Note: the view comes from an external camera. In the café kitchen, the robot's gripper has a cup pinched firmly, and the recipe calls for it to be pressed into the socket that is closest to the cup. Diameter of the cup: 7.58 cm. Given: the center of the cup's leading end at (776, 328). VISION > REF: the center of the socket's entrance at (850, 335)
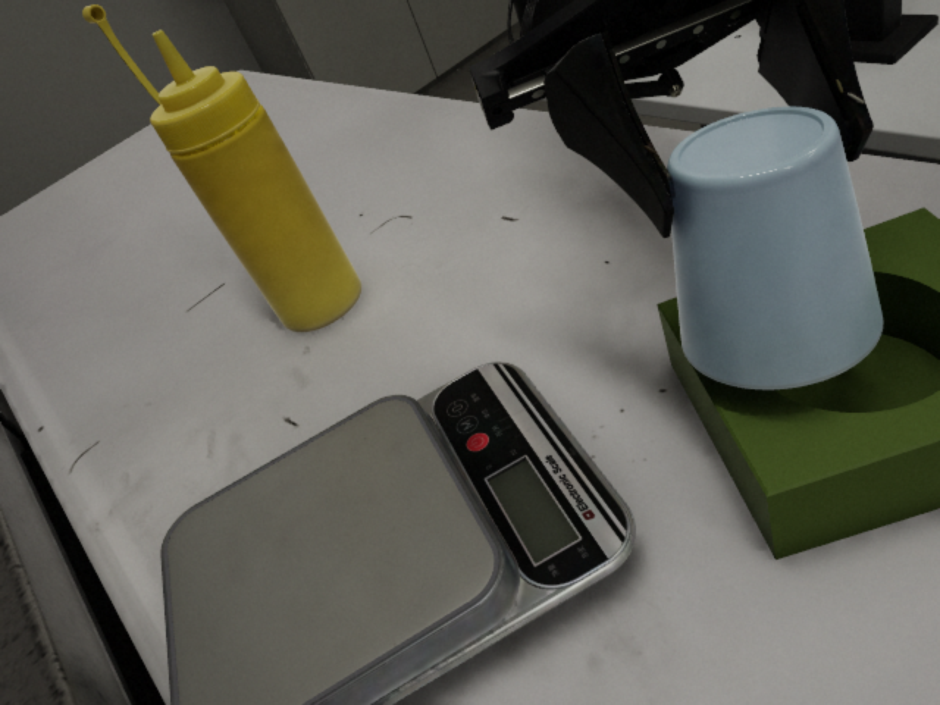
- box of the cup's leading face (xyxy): [681, 275, 883, 390]
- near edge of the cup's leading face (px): (776, 390)
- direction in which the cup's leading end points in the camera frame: [0.34, 0.77, 0.53]
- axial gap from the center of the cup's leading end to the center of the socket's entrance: 12.7 mm
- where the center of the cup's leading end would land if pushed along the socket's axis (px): (779, 350)
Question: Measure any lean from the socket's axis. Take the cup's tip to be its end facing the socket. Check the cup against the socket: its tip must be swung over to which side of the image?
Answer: Left
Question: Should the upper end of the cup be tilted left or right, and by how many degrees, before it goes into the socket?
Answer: Right, 2 degrees
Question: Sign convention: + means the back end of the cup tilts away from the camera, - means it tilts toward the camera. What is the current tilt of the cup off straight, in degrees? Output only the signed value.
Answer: +6
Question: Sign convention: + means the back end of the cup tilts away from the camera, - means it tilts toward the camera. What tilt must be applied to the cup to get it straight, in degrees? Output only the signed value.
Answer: -6
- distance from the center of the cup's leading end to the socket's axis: 27.2 mm
